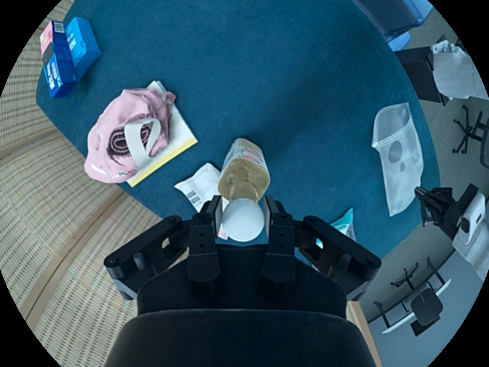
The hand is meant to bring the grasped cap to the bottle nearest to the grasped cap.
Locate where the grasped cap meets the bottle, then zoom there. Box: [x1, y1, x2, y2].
[210, 170, 310, 270]
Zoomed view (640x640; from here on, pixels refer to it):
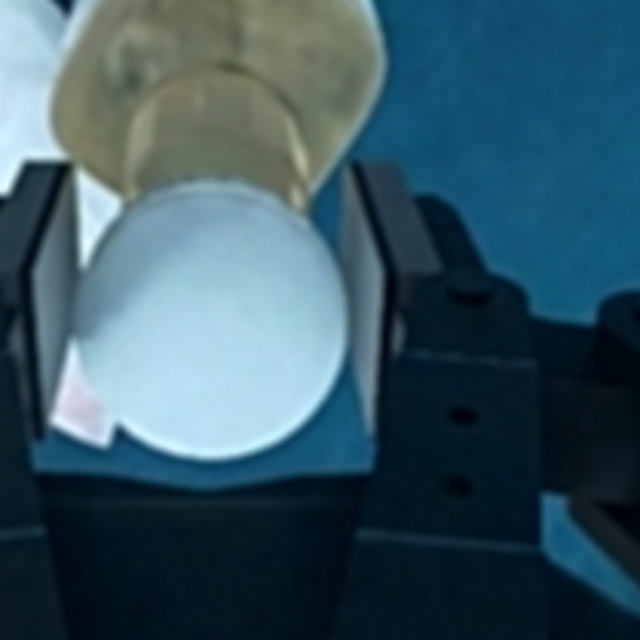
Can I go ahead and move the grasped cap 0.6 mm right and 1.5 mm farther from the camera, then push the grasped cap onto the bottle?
No. Tilt the grasped cap's rear end 28.8° farther from the camera, pivoting on its leading end. Then make that move, and slide it straight on.
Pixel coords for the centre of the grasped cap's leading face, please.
[210, 305]
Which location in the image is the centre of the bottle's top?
[214, 209]
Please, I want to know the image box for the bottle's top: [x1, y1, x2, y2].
[119, 125, 310, 287]
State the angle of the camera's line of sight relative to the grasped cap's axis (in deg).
8.0
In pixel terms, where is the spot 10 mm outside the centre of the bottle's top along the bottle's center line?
[214, 242]
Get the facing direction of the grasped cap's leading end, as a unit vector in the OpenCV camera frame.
[0.00, 0.05, 1.00]
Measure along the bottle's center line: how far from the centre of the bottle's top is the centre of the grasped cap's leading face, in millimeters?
28.8 mm
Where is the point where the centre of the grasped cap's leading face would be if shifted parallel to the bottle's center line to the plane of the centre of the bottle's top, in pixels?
[211, 202]
